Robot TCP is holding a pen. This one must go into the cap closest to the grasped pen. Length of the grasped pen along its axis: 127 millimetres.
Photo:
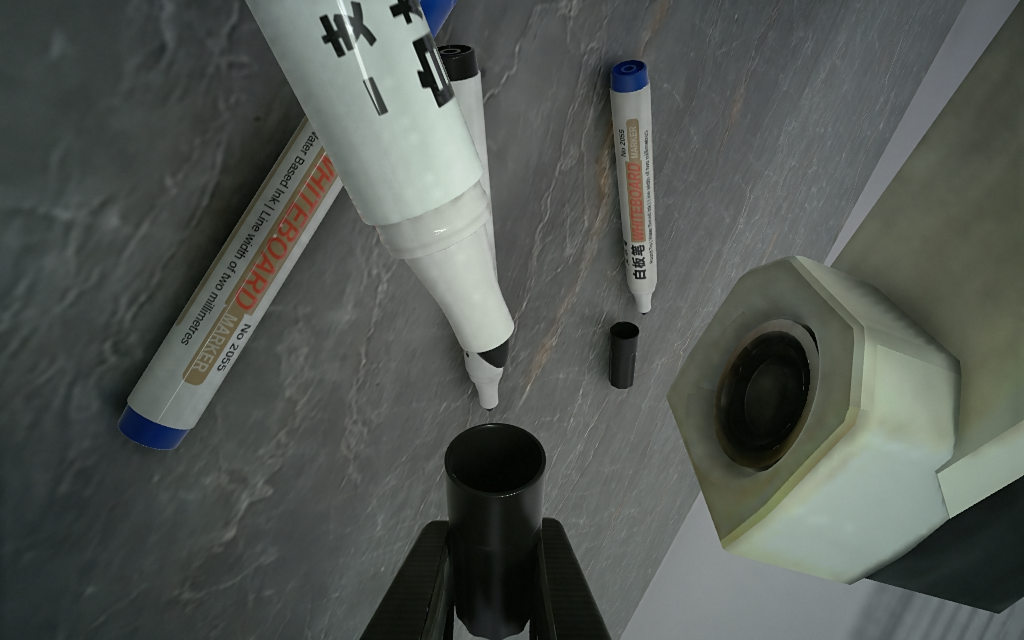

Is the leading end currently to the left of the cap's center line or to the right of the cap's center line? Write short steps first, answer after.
Leading end at (502, 366), cap at (495, 456)
Gap along the axis ≈ 15.3 mm
Pushed straight in, it lands at (501, 455)
Its miss has a component of 6.0 px right
Scale that way ≈ 7.24 px/mm
Offset = 6.0 / 7.24 = 0.8 mm
Answer: right
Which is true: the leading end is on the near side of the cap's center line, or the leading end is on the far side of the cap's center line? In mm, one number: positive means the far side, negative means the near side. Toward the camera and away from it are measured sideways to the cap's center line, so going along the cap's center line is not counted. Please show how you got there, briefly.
Leading end at (502, 366), cap at (495, 456)
Gap along the axis ≈ 15.3 mm
Pushed straight in, it lands at (501, 455)
Its miss has a component of 0.9 px to the far side
Scale that way ≈ 5.23 px/mm
Offset = 0.9 / 5.23 = 0.2 mm
Answer: 0.2
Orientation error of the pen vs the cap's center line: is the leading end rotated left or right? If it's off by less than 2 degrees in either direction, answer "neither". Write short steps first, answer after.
Leading end at (502, 366)
30 mm back along its center line: (396, 136)
If it were straight, that would be at (503, 117)
The difference has a component of 108.0 px left
At about 10.2 px/mm, that's 108.0 / 10.2 = 10.6 mm
Its tail end leans asin(10.6 / 30) = 21° that way, so its leading end points right
Answer: right
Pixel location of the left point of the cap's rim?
(450, 456)
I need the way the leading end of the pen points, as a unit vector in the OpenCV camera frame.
[0.34, 0.80, 0.50]
